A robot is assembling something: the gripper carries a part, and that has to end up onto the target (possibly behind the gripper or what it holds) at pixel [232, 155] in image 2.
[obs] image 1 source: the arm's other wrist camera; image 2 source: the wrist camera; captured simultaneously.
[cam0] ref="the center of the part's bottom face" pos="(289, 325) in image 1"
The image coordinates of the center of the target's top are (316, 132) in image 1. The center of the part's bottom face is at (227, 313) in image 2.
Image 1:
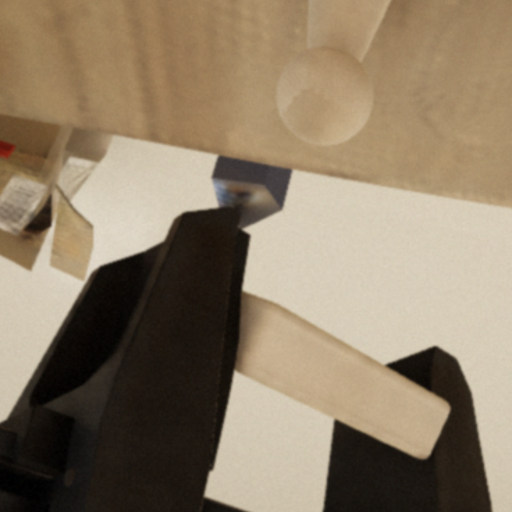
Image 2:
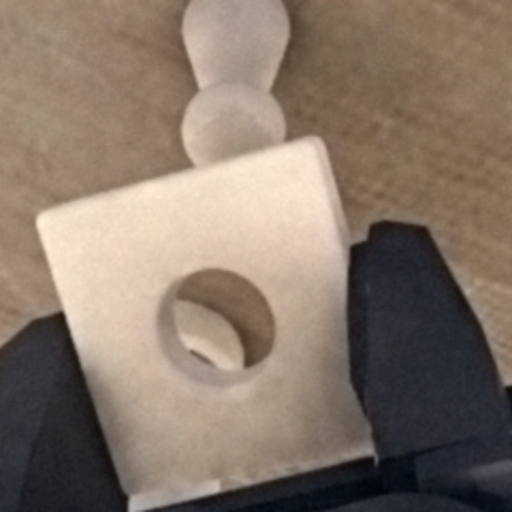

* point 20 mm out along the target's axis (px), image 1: (297, 212)
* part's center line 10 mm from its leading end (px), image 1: (263, 378)
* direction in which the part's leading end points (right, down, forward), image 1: [0.44, -0.89, 0.15]
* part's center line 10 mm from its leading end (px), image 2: (212, 328)
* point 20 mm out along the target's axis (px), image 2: (231, 211)
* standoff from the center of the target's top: 44.2 mm
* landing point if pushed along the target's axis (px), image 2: (231, 171)
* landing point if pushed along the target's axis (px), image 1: (332, 130)

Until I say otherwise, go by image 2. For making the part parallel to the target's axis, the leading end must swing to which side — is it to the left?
yes

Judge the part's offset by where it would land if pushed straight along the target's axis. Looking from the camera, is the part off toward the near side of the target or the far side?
Far side

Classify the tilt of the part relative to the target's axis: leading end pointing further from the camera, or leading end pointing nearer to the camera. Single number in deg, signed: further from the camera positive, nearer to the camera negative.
+24

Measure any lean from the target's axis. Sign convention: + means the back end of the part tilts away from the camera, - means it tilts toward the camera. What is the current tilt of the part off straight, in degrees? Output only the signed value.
-24

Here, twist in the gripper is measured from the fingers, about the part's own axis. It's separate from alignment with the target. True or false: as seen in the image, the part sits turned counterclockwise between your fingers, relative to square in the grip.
False

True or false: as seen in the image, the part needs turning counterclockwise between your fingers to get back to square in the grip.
True

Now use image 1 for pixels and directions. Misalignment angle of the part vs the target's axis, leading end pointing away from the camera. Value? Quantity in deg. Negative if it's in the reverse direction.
-23

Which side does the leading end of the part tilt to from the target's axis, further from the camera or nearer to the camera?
nearer
